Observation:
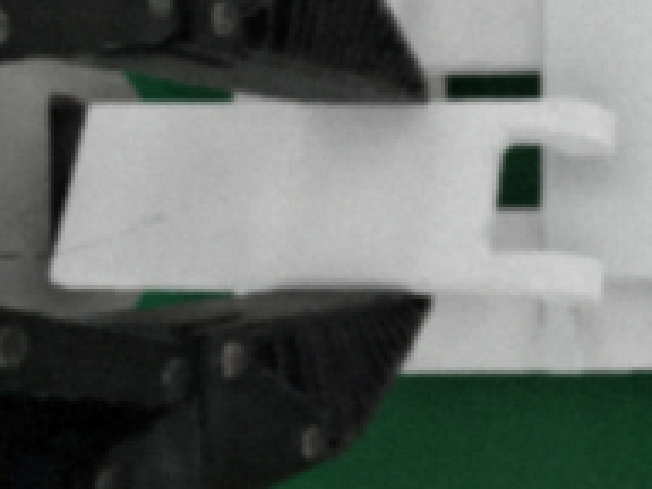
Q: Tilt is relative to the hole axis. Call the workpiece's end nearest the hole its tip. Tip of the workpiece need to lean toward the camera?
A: Yes
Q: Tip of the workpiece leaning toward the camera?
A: No
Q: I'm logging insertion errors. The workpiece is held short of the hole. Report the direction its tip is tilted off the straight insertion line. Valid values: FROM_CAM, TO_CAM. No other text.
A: FROM_CAM
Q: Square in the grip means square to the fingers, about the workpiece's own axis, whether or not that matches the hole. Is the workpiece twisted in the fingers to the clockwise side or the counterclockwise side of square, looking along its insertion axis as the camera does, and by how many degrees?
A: the clockwise side, 20 degrees
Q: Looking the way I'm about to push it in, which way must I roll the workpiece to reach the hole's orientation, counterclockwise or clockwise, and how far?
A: Counterclockwise, 18°.
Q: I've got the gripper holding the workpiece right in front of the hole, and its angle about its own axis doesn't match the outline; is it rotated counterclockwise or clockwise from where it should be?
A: It's rotated 18° clockwise from where it should be.
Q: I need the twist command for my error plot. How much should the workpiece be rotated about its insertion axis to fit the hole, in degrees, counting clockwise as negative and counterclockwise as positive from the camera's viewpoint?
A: 18°
